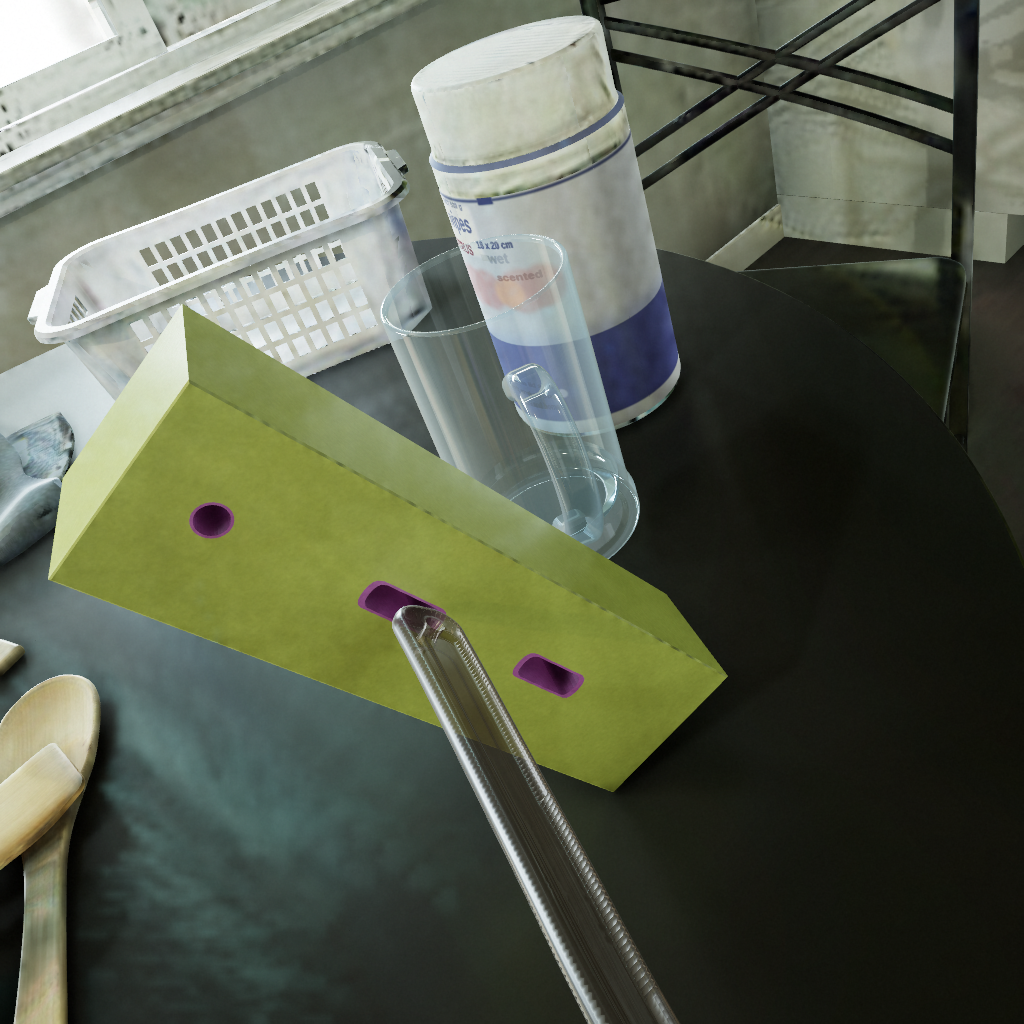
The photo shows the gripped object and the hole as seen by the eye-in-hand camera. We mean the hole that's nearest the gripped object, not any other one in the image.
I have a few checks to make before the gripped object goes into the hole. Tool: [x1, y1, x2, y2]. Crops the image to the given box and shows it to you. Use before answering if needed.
[250, 440, 580, 770]
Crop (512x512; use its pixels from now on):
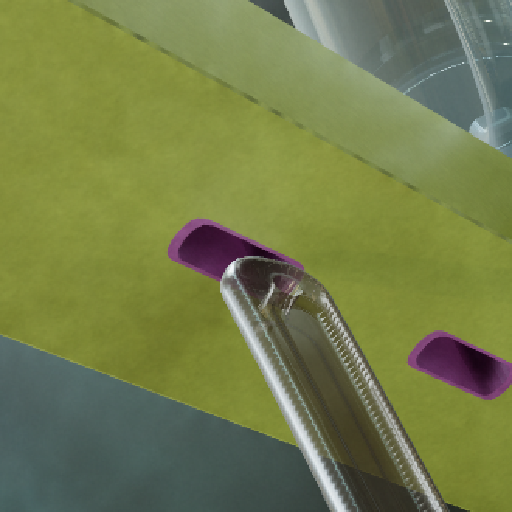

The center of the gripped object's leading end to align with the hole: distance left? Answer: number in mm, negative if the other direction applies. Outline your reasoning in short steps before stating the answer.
Leading end at (262, 267), hole at (237, 261)
Gap along the axis ≈ 4.5 mm
Pushed straight in, it lands at (256, 253)
Its miss has a component of 20.5 px right
Scale that way ≈ 5.09 px/mm
Offset = 20.5 / 5.09 = 4.0 mm
=> 4.0

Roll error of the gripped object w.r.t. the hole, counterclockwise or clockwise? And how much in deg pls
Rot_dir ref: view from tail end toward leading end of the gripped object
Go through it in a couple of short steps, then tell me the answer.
Across its leading end, its midline runs from (255, 280) to (268, 255)
Matched to the hole, that would run from (252, 279) to (271, 255)
So it's rolled about 12° counterclockwise
=> Counterclockwise, 12 degrees

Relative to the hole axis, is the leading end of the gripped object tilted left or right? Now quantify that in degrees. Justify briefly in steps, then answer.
Leading end at (262, 267)
50 mm back along its center line: (351, 439)
If it were straight, that would be at (332, 451)
The difference has a component of 22.3 px right
At about 6.0 px/mm, that's 22.3 / 6.0 = 3.7 mm
Its tail end leans asin(3.7 / 50) = 4° that way, so its leading end points left
=> Left, 4 degrees
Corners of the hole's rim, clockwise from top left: (200, 219), (301, 267), (272, 301), (170, 255)
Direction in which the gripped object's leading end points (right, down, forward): [-0.38, -0.49, 0.78]
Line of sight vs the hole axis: 41 degrees
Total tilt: 4 degrees
